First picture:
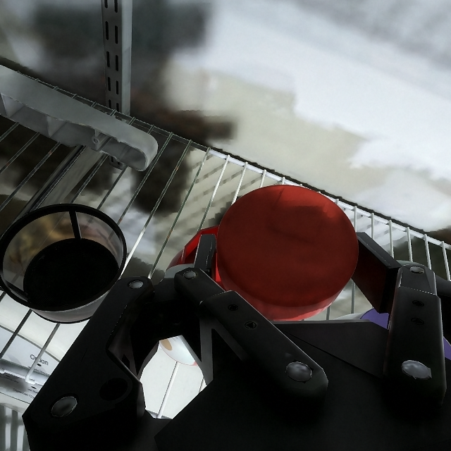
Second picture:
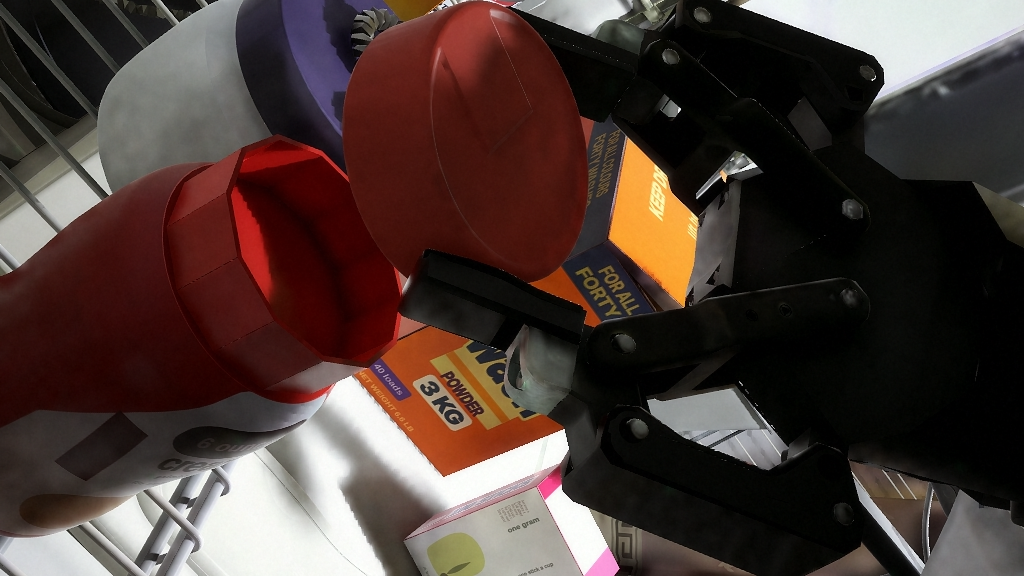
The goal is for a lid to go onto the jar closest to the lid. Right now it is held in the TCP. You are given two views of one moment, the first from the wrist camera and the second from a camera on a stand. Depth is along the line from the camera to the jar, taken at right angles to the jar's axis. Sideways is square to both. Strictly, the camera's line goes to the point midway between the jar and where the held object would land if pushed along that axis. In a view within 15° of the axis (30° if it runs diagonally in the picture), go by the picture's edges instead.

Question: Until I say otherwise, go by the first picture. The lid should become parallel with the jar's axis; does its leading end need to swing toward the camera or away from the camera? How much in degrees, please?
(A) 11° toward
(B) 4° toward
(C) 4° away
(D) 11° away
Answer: A
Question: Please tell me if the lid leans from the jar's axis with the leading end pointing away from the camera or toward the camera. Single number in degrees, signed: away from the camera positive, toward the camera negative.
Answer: 11
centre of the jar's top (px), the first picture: (231, 266)
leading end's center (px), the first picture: (280, 259)
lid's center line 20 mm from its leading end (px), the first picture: (285, 239)
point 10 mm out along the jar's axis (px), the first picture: (236, 258)
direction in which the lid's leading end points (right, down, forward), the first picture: [0.03, 0.52, 0.85]
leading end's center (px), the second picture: (438, 161)
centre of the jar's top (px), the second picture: (323, 248)
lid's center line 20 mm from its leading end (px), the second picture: (506, 142)
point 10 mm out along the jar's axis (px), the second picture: (356, 231)
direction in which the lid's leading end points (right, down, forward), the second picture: [-0.80, 0.14, 0.58]
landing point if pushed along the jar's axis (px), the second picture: (350, 209)
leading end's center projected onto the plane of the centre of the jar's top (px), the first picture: (262, 280)
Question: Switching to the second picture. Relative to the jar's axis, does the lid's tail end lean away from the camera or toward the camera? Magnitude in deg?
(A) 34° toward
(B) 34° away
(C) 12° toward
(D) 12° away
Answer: C
